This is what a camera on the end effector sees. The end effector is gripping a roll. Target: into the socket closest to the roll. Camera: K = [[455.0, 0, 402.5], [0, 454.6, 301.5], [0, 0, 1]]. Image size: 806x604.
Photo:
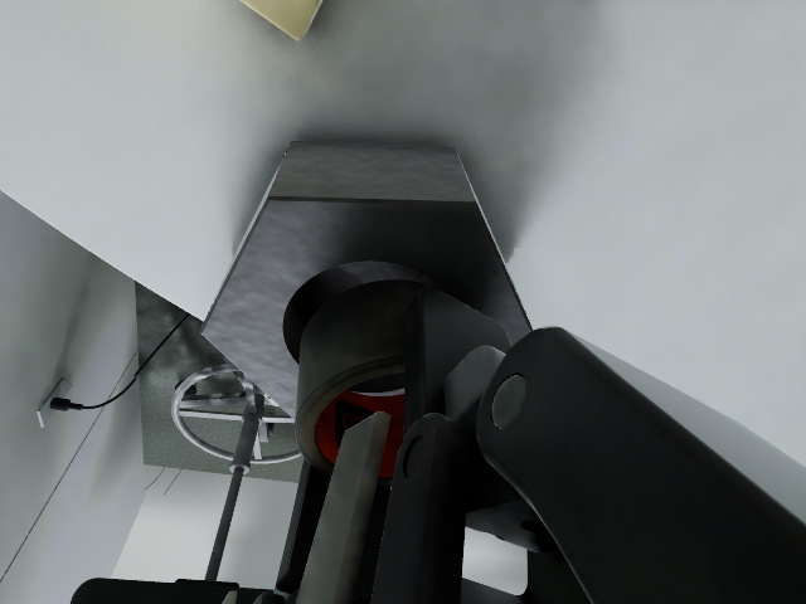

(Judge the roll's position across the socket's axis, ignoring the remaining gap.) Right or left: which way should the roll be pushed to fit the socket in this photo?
It should be pushed to the left.
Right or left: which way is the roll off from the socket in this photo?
It's off to the right.
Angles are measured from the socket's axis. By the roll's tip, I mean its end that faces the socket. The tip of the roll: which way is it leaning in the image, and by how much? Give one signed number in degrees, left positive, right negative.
4°
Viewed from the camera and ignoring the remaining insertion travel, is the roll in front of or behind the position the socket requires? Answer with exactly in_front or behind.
behind
